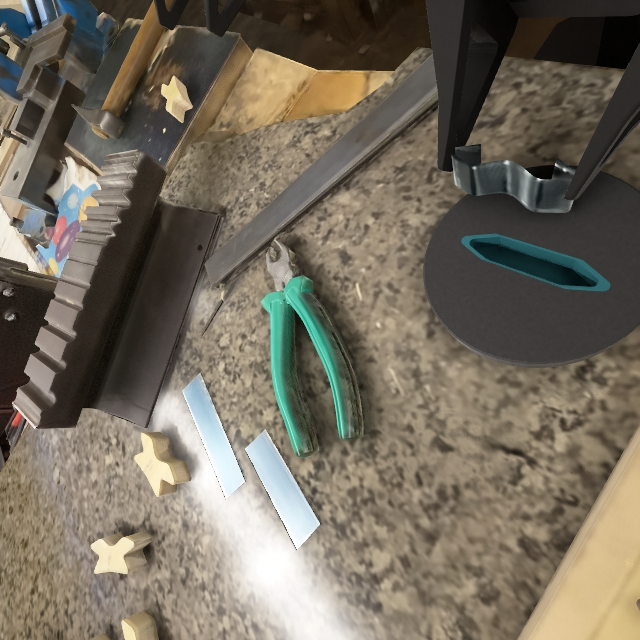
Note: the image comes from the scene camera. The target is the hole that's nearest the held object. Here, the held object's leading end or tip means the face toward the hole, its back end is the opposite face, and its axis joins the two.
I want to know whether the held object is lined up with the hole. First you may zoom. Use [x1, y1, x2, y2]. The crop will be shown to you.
[330, 10, 640, 320]
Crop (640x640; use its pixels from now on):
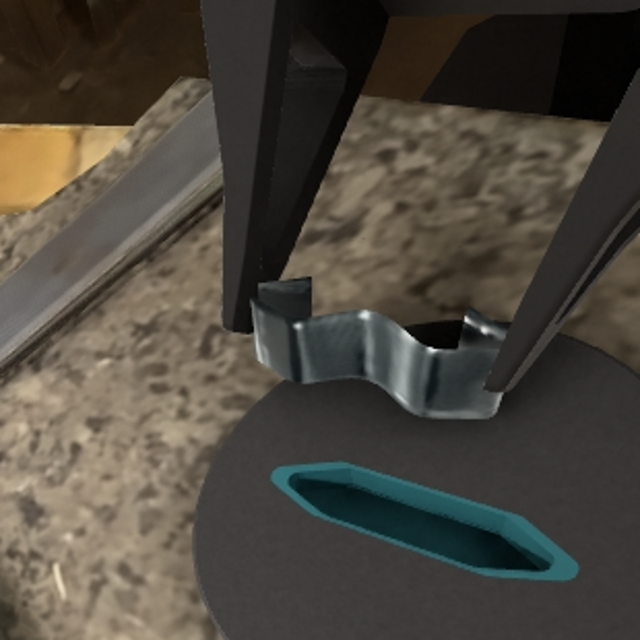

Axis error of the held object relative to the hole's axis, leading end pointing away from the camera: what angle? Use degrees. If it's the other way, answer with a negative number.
-7

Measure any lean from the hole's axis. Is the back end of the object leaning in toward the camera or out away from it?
away

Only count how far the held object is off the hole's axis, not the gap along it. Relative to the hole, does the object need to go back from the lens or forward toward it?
Forward toward the lens, 37.3 mm.

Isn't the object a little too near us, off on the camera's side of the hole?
No

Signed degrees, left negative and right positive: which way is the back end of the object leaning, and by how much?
+5°

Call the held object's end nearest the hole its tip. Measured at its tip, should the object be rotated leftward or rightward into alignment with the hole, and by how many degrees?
Rightward, 5°
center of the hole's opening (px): (409, 515)
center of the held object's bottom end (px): (366, 378)
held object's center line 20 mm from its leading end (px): (371, 322)
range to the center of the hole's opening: 20.8 cm
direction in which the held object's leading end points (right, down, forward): [0.40, 0.34, 0.85]
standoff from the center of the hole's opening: 4.1 mm
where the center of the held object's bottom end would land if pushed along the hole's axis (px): (367, 386)
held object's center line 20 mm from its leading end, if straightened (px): (362, 332)
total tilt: 9°
